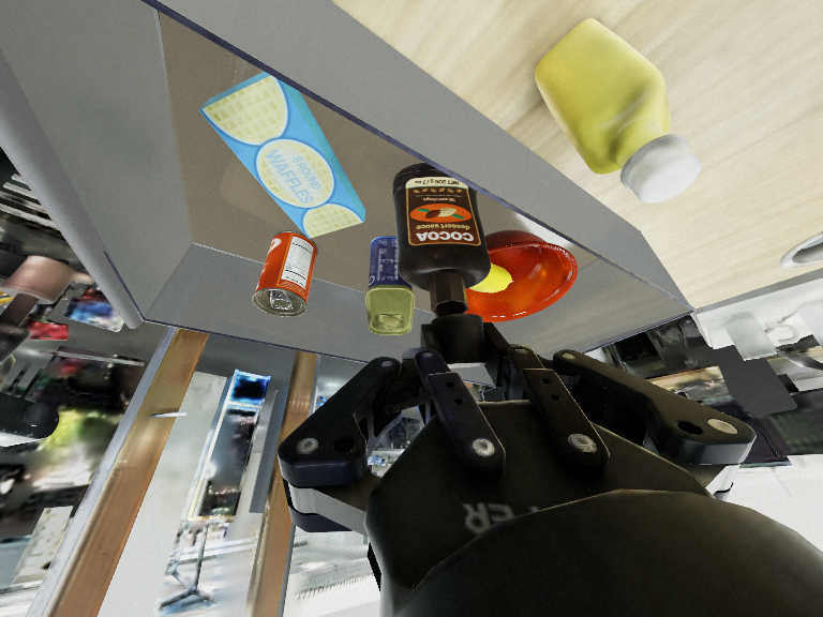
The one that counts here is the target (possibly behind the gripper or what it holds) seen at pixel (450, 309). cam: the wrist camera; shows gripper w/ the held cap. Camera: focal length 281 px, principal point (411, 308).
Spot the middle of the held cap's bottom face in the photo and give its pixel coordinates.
(456, 320)
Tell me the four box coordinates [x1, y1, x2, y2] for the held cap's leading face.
[431, 313, 482, 326]
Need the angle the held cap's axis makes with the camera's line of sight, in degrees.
76
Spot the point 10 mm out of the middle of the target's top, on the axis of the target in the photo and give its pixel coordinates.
(451, 322)
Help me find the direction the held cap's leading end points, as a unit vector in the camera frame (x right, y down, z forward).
[-0.04, -0.96, 0.29]
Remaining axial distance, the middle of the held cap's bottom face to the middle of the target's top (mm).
17.9 mm
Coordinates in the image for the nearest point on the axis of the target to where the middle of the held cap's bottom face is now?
(453, 333)
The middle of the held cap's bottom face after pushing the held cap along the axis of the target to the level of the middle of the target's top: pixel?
(452, 295)
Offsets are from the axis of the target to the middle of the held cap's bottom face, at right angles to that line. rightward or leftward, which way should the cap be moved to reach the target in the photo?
leftward
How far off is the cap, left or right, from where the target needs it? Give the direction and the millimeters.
3.0 mm right
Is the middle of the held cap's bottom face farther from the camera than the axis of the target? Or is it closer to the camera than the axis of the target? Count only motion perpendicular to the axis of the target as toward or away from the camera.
closer
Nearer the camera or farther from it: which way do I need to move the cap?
Farther from it.
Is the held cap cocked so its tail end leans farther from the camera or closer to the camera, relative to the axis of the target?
farther
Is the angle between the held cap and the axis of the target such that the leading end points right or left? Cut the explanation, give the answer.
right
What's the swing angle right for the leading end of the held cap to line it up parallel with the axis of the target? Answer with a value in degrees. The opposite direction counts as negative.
-3
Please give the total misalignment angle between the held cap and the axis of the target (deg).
16
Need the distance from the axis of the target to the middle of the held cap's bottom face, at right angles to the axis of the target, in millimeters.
16.7
